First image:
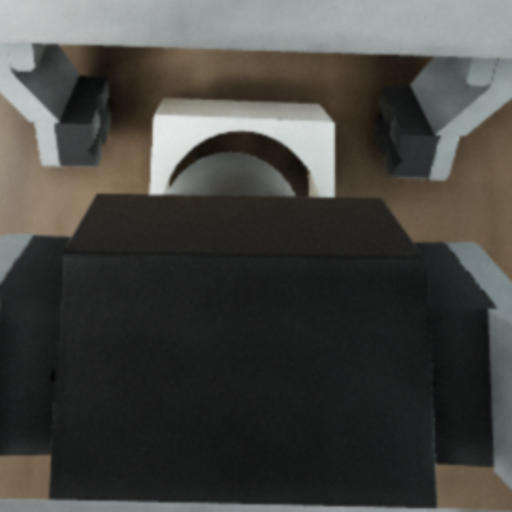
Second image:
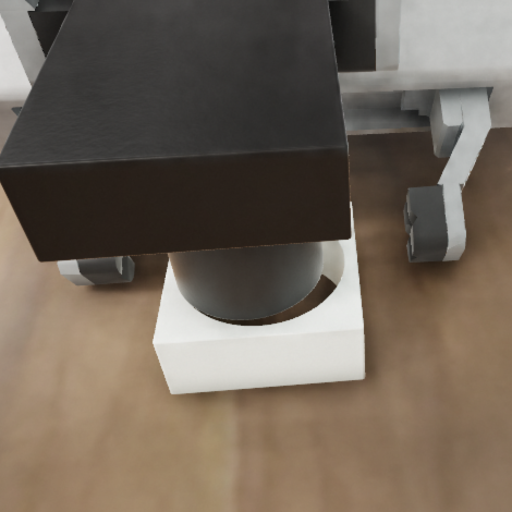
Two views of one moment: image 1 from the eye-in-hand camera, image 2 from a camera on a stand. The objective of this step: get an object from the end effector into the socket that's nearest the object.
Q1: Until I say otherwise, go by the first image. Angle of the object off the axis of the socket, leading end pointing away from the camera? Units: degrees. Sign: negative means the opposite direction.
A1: -1
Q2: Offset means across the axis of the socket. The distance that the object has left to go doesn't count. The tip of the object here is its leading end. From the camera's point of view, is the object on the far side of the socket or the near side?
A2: The far side
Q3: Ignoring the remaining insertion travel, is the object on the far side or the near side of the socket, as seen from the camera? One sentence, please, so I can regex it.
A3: It is on the far side.
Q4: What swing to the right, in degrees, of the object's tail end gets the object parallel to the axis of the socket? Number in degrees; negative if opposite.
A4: 0
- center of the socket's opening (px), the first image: [241, 216]
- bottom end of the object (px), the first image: [230, 227]
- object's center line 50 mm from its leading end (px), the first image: [237, 398]
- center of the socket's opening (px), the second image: [262, 264]
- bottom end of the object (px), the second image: [250, 266]
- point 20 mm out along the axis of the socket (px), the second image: [252, 201]
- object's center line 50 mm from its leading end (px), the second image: [217, 85]
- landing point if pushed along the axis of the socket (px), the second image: [251, 270]
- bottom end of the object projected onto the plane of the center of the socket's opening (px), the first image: [230, 224]
